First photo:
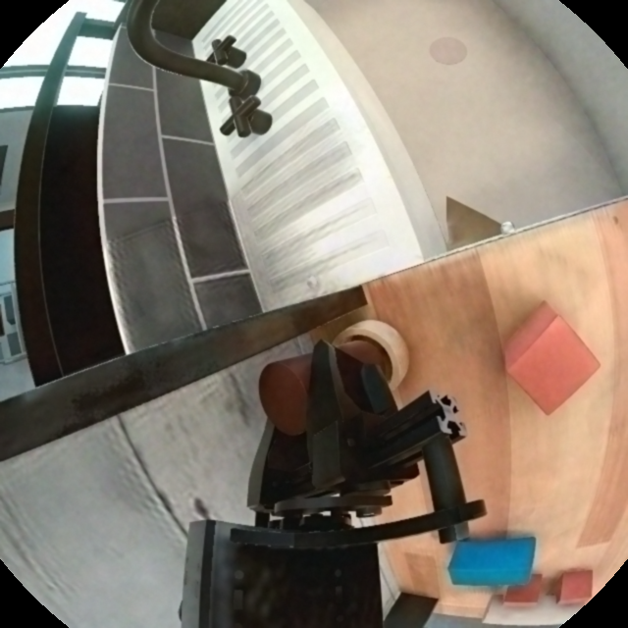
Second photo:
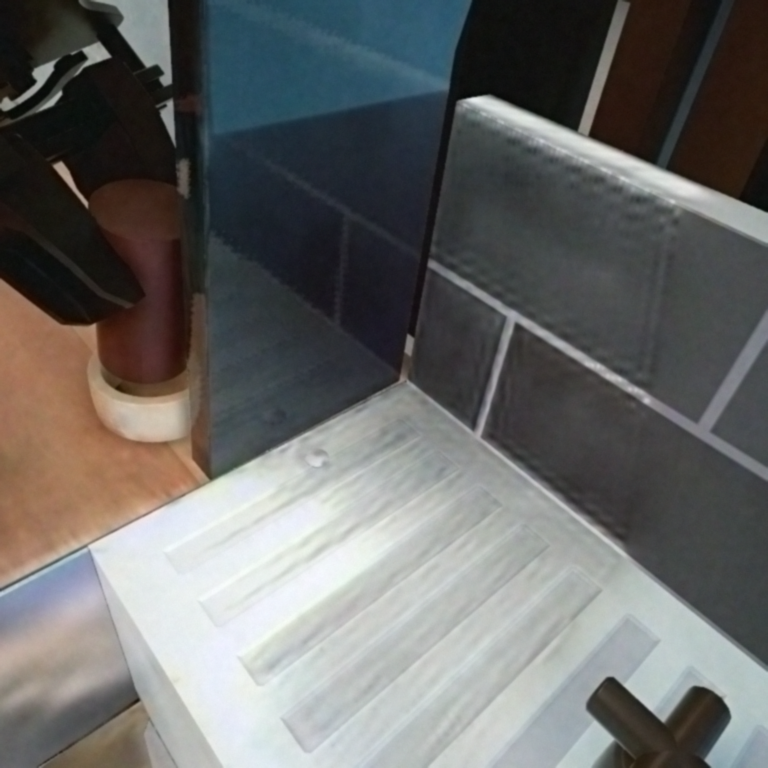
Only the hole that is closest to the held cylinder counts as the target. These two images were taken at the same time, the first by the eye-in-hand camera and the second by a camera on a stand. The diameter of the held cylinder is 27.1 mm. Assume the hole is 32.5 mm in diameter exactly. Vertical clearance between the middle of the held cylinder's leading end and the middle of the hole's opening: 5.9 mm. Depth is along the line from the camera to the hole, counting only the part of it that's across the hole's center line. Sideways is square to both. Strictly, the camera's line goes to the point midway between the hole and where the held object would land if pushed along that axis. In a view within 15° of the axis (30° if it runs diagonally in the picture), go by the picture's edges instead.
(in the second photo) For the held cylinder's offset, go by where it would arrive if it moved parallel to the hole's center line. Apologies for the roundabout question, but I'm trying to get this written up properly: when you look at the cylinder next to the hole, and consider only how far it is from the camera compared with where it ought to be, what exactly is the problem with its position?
It's too close to the camera

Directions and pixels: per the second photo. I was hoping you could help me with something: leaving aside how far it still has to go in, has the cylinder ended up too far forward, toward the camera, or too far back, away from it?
forward

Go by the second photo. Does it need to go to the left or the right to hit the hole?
right

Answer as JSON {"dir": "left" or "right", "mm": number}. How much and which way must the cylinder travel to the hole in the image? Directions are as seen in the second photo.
{"dir": "right", "mm": 2.6}

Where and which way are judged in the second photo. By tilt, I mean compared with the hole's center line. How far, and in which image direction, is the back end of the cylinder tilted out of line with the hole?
6.8° to the right

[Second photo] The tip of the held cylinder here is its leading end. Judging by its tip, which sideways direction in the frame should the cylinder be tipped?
Right

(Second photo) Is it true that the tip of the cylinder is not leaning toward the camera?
Yes

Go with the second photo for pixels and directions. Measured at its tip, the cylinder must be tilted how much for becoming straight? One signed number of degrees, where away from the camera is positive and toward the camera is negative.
-7.8°
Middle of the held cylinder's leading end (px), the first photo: (361, 368)
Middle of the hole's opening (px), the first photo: (362, 366)
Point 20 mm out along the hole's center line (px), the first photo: (342, 382)
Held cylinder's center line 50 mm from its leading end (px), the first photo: (282, 399)
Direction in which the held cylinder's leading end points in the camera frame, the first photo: [0.67, -0.08, 0.73]
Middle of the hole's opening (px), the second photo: (156, 361)
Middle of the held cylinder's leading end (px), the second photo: (146, 351)
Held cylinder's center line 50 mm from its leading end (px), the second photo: (147, 210)
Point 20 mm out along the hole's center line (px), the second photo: (148, 308)
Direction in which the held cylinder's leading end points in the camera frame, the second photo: [-0.27, 0.67, 0.69]
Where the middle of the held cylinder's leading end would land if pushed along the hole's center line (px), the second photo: (148, 366)
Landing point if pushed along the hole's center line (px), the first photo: (366, 363)

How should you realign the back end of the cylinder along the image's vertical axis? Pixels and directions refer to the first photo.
Tilt it down

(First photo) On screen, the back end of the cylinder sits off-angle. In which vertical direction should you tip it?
Down
